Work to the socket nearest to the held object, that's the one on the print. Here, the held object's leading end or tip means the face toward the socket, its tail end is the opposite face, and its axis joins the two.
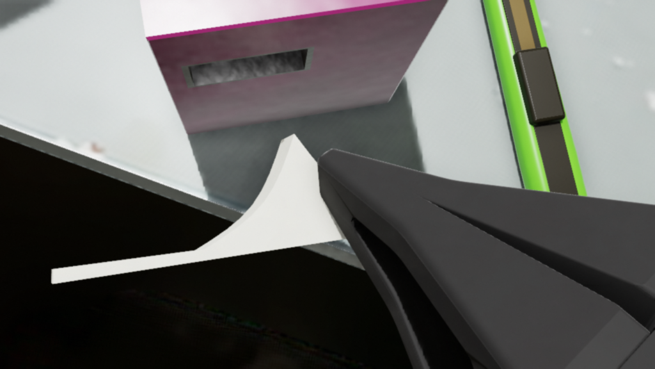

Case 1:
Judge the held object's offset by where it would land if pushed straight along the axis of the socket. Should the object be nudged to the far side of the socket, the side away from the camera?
No

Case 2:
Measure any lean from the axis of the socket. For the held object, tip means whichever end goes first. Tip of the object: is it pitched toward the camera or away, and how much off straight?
Toward, 6°

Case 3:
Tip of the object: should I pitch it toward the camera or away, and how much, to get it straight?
Away, 6°

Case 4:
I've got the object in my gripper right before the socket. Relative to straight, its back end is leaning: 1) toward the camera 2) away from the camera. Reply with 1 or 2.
2

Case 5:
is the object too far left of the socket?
no

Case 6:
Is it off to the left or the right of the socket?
right

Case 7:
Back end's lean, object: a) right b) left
b

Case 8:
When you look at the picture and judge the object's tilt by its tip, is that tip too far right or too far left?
The tip is too far right.
